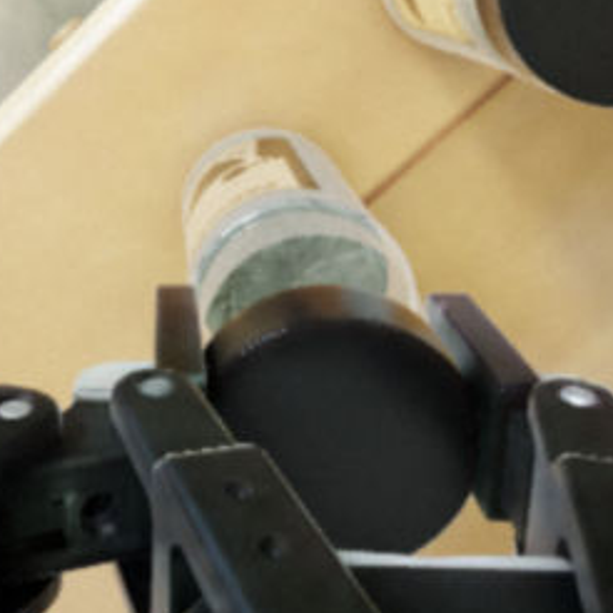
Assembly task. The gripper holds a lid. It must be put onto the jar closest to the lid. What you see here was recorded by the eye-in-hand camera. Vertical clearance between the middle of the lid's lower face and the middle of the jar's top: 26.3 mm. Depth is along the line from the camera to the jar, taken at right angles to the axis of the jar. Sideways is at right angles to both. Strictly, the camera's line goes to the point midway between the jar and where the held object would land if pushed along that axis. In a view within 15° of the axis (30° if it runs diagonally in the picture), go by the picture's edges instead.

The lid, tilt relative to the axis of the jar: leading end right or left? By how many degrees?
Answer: Right, 1.6°

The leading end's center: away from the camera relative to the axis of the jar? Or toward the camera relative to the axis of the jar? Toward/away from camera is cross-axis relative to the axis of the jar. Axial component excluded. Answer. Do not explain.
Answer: Away

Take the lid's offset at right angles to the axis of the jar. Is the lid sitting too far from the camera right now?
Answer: Yes

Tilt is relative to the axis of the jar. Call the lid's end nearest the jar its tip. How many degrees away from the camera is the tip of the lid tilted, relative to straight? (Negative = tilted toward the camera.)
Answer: -3.4°

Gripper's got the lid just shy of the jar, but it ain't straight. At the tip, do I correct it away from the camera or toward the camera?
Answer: Away

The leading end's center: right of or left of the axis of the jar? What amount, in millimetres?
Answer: Left, 2.6 mm
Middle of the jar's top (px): [303, 312]
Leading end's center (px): [322, 408]
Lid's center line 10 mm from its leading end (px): [332, 444]
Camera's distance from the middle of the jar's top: 18.0 cm
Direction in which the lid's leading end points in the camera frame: [0.03, -0.26, 0.97]
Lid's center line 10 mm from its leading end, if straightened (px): [333, 441]
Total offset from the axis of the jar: 6.0 mm
